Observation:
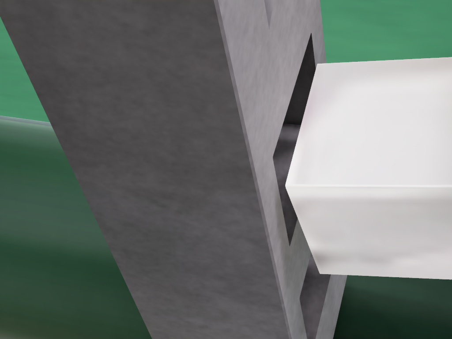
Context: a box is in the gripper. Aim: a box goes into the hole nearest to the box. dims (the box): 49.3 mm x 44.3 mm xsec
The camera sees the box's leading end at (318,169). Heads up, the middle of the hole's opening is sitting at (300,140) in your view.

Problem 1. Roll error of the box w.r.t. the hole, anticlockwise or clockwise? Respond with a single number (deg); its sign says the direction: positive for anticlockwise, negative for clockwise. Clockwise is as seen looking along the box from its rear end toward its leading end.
-1.2

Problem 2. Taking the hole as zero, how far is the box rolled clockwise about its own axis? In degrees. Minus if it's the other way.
1.2

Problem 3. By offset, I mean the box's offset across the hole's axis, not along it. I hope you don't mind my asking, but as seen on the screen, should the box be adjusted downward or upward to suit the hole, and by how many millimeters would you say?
Upward, 8.2 mm

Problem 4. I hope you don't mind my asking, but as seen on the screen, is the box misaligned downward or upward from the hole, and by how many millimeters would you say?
Downward, 8.2 mm

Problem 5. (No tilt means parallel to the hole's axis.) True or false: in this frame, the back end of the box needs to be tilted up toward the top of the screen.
False

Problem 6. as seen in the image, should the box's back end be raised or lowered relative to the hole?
it should be lowered.

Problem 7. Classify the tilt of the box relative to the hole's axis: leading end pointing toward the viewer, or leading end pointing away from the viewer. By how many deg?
Away, 5.7°
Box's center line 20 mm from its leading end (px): (382,169)
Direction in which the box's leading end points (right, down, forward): [-0.92, 0.00, 0.38]
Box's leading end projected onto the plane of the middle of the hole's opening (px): (298,166)
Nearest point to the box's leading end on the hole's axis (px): (320,142)
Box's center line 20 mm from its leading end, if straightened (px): (382,176)
